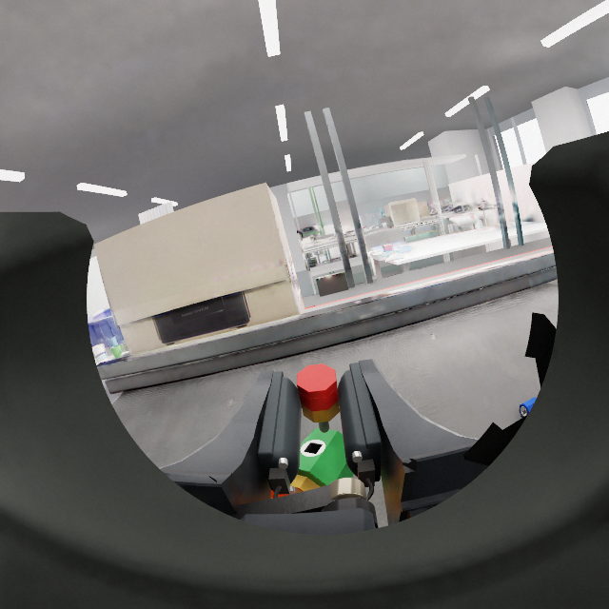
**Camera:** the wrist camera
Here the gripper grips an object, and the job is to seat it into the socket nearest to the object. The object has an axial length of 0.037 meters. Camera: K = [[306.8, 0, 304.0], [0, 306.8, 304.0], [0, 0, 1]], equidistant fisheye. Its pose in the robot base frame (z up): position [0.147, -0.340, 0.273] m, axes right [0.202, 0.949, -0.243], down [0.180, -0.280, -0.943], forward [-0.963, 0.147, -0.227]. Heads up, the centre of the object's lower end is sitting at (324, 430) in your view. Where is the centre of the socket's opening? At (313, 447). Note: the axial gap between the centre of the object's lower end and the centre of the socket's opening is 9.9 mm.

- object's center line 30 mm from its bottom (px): (318, 388)
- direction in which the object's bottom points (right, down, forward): [0.14, 0.86, 0.50]
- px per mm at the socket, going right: 2.0
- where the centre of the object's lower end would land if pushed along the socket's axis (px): (328, 444)
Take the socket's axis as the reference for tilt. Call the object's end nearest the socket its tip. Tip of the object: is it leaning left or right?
Left.
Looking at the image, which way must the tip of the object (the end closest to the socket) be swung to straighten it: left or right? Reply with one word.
right
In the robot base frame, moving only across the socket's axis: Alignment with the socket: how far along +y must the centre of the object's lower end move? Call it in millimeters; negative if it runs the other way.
-8.0
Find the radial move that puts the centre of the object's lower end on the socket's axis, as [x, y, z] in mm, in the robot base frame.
[-1.8, -8.0, 0.0]
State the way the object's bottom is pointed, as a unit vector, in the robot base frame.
[-0.30, -0.04, -0.95]
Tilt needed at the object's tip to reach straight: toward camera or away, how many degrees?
Toward, 17°
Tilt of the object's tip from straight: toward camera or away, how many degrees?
Away, 17°
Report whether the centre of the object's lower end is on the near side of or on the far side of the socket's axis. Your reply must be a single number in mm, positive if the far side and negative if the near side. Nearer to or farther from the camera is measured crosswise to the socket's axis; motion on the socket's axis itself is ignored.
-1.3
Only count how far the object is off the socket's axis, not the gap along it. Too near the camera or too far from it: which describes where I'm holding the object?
Too near the camera.
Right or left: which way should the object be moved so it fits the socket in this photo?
left
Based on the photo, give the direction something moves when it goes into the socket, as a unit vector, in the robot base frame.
[0.00, 0.00, -1.00]
